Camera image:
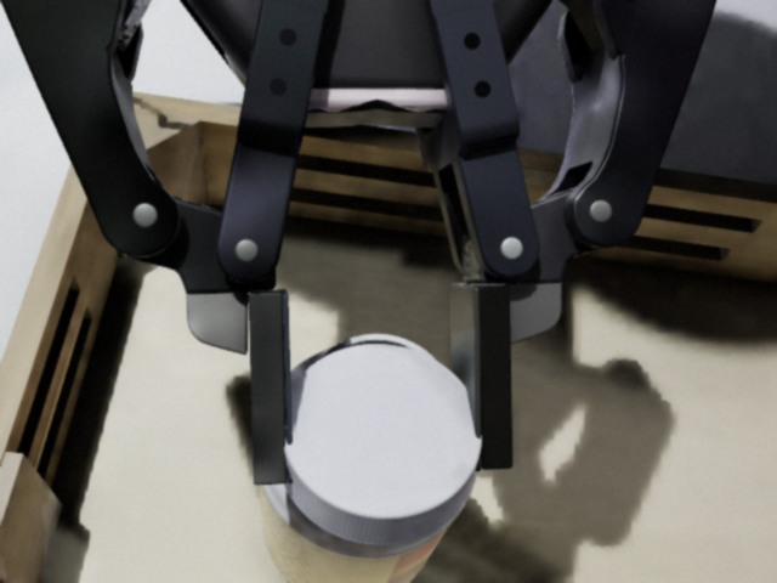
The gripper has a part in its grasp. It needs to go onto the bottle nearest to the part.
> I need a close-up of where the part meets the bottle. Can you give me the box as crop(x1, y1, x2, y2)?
crop(190, 223, 550, 583)
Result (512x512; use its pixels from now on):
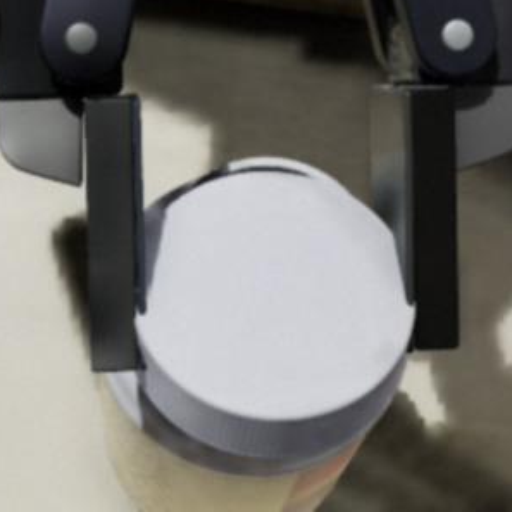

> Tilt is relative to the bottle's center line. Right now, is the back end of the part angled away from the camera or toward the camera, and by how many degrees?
Away from the camera, 10 degrees

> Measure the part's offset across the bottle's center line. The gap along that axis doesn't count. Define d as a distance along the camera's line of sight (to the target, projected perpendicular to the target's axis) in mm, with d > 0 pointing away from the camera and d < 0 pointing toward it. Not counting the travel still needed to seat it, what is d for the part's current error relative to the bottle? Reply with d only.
-16.1
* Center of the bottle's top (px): (271, 254)
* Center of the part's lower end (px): (267, 327)
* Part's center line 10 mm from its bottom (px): (273, 289)
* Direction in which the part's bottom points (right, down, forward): [-0.09, 0.65, 0.75]
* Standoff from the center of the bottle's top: 11.6 mm
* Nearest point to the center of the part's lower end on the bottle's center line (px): (279, 223)
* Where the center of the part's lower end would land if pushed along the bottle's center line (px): (259, 353)
